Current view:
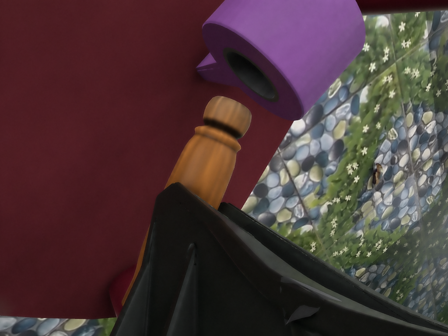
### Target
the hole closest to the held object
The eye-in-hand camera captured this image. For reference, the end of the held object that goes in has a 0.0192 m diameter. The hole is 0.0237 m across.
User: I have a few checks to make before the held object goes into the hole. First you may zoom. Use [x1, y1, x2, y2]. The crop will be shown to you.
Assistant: [120, 10, 320, 210]
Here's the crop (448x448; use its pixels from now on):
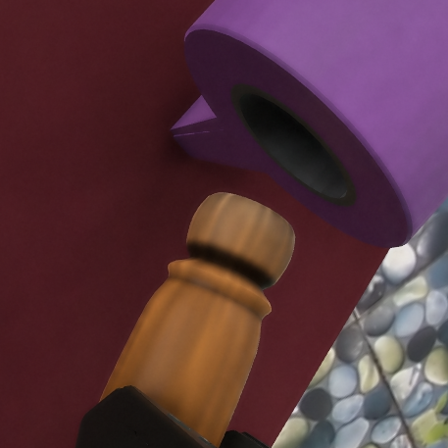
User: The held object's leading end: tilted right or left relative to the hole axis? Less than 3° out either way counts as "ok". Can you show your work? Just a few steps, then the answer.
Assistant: Leading end at (253, 212)
30 mm back along its center line: (182, 370)
If it were straight, that would be at (137, 341)
The difference has a component of 52.0 px right
At about 5.87 px/mm, that's 52.0 / 5.87 = 8.9 mm
Its back end leans asin(8.9 / 30) = 17° that way, so its leading end points left
Final answer: left
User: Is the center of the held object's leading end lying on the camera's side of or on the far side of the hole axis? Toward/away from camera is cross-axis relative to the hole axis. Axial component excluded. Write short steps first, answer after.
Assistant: Leading end at (253, 212), hole at (292, 148)
Gap along the axis ≈ 11.6 mm
Pushed straight in, it lands at (297, 163)
Its miss has a component of 8.1 px away from the camera
Scale that way ≈ 1.71 px/mm
Offset = 8.1 / 1.71 = 4.7 mm
Final answer: far side
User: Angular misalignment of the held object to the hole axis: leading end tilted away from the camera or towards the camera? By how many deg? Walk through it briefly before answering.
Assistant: If it were straight, the held object would be seen about 79° from end-on
It's seen about 73° from end-on
Its back end leans 79 - 73 = 6° towards the camera, so its leading end points away from the camera
Final answer: 6° away
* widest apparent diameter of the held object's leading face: 98 px
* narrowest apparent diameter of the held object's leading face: 29 px
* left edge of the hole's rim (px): (240, 97)
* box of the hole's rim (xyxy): [239, 93, 347, 198]
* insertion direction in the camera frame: [0.67, -0.75, 0.04]
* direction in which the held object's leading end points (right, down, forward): [0.40, -0.91, 0.11]
